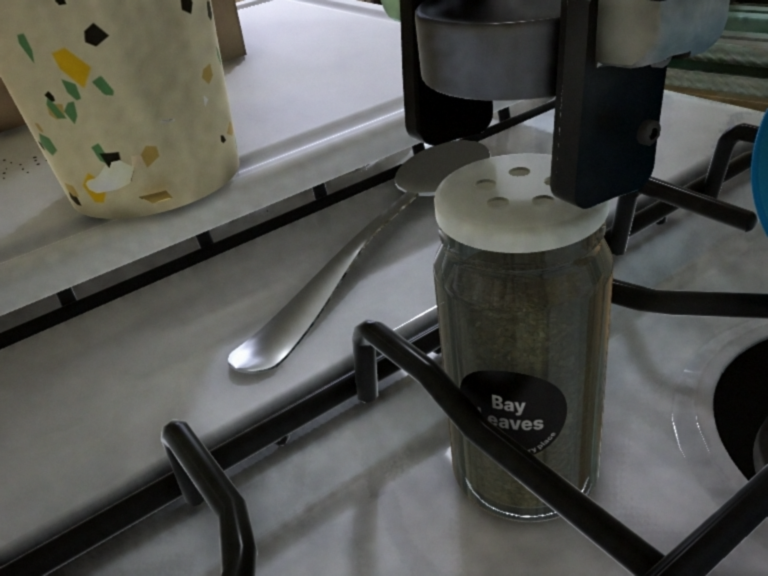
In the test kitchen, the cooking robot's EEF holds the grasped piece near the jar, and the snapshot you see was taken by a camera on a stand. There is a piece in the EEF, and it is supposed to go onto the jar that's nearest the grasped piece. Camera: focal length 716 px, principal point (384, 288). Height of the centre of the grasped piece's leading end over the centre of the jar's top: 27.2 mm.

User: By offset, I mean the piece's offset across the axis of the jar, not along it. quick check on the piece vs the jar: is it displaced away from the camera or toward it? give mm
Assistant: away from the camera, 1.4 mm
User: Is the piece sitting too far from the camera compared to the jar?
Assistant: Yes
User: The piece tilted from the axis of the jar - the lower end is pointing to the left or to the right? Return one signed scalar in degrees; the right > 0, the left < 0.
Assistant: +1
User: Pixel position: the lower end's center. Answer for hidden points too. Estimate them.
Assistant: (526, 65)
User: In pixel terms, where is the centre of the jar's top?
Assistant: (519, 187)
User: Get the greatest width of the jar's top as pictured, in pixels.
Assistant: 174 px
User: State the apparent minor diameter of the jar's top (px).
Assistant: 77 px
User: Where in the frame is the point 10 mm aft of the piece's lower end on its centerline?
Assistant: (524, 15)
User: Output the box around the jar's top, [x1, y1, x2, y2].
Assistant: [435, 151, 609, 230]
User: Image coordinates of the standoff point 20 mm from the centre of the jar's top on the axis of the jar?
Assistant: (518, 102)
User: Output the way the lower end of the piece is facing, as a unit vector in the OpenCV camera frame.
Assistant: [0.14, 0.83, 0.54]
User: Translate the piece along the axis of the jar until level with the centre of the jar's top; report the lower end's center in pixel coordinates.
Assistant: (527, 184)
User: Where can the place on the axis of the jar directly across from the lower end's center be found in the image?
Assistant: (517, 68)
